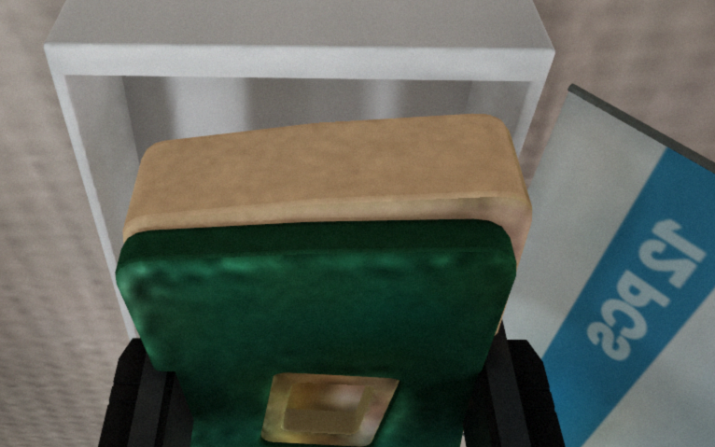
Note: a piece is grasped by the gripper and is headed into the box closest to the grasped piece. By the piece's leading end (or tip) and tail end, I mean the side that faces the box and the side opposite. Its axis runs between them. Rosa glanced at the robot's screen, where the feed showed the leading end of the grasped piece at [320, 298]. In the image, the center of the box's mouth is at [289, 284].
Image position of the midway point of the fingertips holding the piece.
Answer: [324, 341]
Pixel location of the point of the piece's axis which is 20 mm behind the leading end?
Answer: [320, 372]
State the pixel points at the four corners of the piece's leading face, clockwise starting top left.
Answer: [119, 124], [513, 107], [444, 405], [214, 403]
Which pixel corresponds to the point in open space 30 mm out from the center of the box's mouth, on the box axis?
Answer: [285, 394]
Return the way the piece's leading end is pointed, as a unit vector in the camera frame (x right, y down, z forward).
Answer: [0.06, -0.74, 0.67]
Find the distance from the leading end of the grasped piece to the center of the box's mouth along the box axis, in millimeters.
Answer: 4.7
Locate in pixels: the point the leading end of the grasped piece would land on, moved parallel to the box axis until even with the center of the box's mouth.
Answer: [320, 282]
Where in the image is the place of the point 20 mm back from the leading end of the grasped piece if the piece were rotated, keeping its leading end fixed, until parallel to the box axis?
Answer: [321, 371]
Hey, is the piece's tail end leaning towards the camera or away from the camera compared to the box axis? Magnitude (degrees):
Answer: 1° away
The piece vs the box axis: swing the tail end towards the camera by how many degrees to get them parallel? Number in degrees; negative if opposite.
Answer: 1
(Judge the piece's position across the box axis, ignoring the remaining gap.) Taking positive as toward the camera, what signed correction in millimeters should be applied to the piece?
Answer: -0.8 mm
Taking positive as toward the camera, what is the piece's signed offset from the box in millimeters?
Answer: +0.8 mm
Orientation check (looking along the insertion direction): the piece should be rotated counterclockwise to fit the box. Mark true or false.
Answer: False
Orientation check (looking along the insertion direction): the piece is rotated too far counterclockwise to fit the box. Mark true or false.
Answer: True
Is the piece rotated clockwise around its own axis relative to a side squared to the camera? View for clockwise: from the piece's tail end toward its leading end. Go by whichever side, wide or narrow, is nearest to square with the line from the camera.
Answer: no
